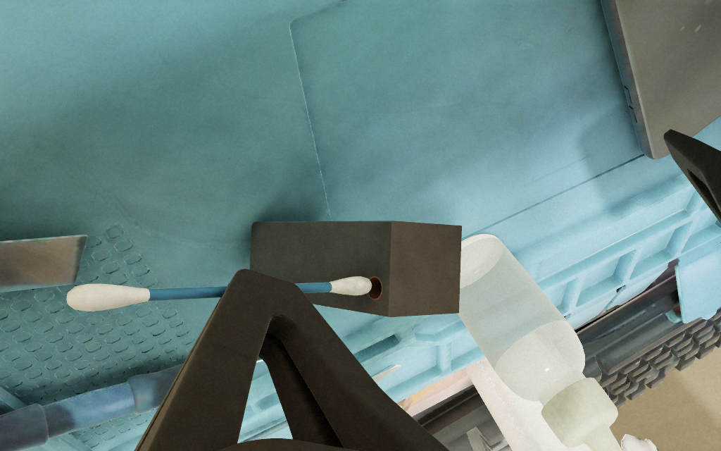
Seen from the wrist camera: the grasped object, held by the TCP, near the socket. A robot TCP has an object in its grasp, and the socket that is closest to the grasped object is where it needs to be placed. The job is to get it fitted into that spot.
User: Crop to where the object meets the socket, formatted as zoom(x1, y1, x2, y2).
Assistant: zoom(270, 210, 400, 340)
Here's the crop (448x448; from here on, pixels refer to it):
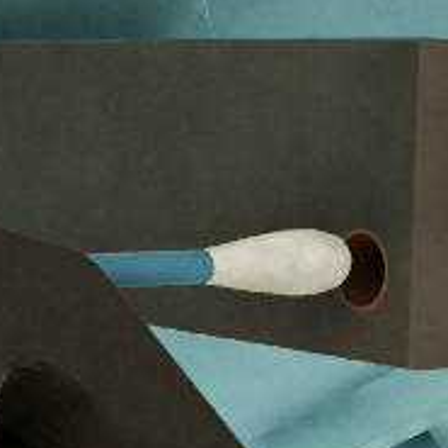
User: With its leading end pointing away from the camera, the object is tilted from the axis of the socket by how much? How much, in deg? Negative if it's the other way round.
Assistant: 7
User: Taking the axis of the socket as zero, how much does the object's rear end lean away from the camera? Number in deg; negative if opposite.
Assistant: -7
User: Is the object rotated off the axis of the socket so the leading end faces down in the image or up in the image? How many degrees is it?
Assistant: up, 1 degree
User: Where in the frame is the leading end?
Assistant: (342, 260)
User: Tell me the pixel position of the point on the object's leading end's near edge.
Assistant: (363, 260)
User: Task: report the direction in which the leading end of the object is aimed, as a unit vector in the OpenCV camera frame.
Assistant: [0.68, 0.04, 0.73]
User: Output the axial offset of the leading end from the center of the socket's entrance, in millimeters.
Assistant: 2 mm
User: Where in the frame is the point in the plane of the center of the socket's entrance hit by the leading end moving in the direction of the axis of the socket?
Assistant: (360, 260)
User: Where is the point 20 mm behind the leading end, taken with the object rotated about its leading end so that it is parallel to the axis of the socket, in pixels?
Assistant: (121, 264)
